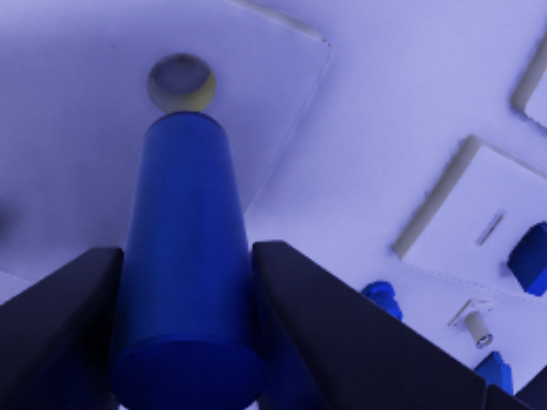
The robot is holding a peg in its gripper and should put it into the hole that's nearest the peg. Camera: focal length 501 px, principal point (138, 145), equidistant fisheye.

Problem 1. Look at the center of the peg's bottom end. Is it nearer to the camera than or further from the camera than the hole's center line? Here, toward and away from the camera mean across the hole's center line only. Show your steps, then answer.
Leading end at (185, 150), hole at (181, 86)
Gap along the axis ≈ 36.8 mm
Pushed straight in, it lands at (182, 76)
Its miss has a component of 9.4 px nearer to the camera
Scale that way ≈ 3.78 px/mm
Offset = 9.4 / 3.78 = 2.5 mm
Answer: Nearer
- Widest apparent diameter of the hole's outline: 68 px
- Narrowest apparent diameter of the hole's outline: 63 px
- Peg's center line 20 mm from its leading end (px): (186, 215)
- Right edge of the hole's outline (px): (215, 85)
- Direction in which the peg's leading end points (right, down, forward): [0.07, -0.46, 0.89]
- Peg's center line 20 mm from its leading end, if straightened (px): (187, 218)
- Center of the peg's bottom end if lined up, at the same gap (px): (183, 162)
